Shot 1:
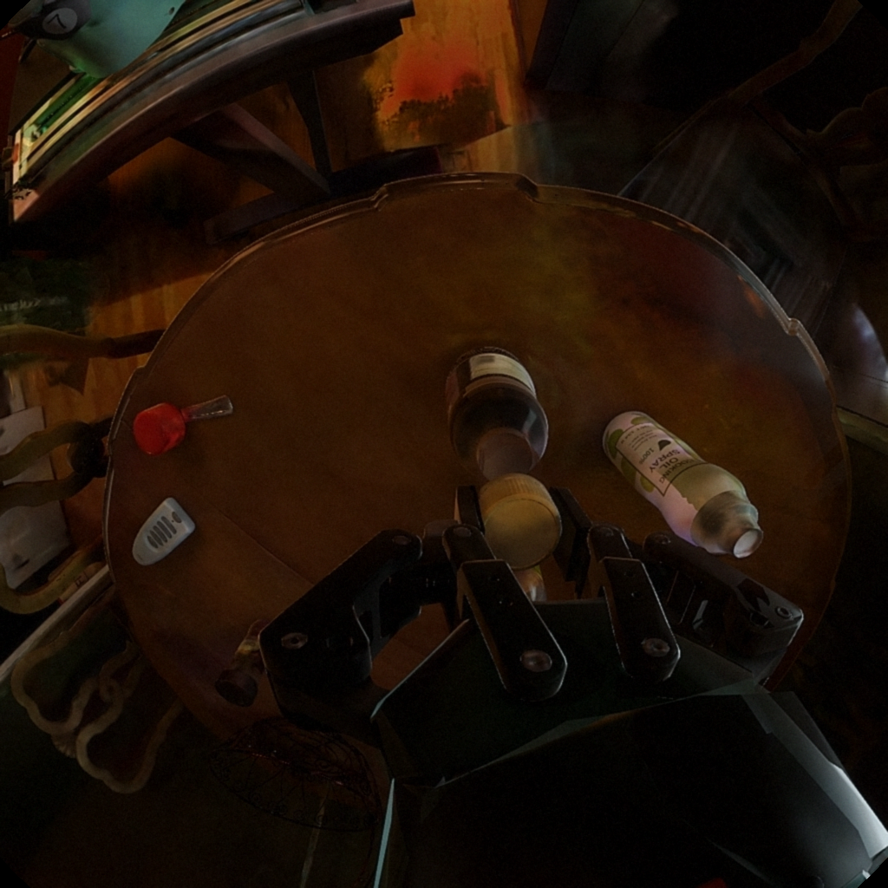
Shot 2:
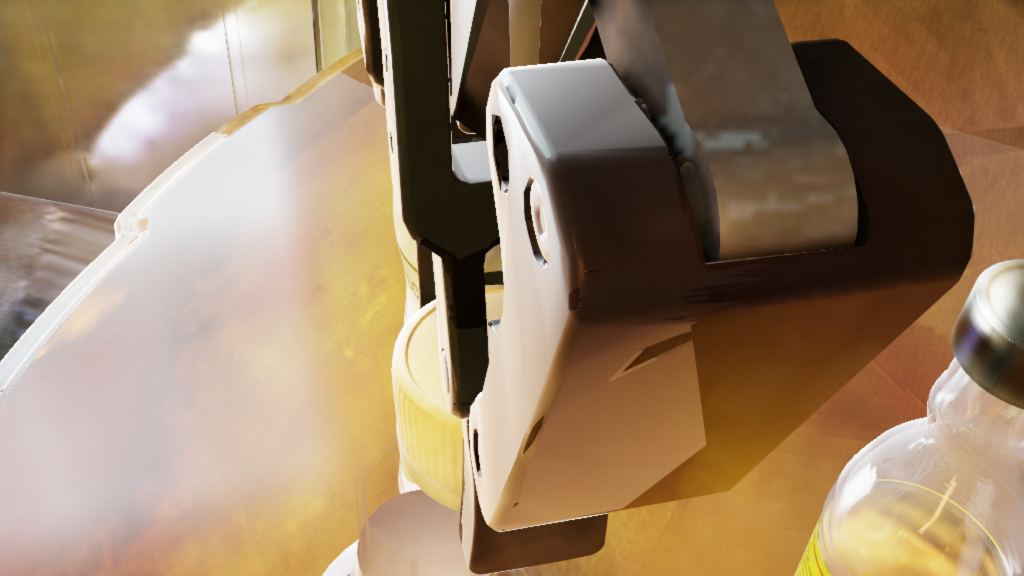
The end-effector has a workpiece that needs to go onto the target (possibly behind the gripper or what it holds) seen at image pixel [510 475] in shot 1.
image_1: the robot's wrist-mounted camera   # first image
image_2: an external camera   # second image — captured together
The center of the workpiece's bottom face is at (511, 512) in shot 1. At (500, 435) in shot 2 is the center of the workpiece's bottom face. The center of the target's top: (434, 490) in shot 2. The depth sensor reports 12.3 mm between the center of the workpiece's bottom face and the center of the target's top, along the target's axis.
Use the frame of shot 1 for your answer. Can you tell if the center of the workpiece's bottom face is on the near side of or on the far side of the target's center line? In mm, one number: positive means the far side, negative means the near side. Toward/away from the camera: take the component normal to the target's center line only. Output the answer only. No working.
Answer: 11
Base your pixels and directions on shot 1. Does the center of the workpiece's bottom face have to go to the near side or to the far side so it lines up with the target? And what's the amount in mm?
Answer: Near side, 11 mm
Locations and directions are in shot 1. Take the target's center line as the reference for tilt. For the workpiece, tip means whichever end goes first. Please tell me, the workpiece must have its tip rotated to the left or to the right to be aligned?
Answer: To the right.
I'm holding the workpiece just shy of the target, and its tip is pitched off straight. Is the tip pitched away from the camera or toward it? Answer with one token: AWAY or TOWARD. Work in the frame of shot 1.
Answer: AWAY
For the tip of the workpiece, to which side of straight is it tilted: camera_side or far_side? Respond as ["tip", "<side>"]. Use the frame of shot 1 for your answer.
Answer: ["tip", "far_side"]
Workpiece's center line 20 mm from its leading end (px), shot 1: (519, 535)
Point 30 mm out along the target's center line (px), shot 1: (519, 508)
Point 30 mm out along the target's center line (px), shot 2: (437, 373)
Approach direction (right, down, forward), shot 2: [-0.07, 0.73, 0.69]
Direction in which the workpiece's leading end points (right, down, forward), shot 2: [0.00, 0.75, 0.66]
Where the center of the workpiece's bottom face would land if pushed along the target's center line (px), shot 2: (496, 480)
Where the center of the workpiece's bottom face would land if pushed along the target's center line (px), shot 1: (508, 498)
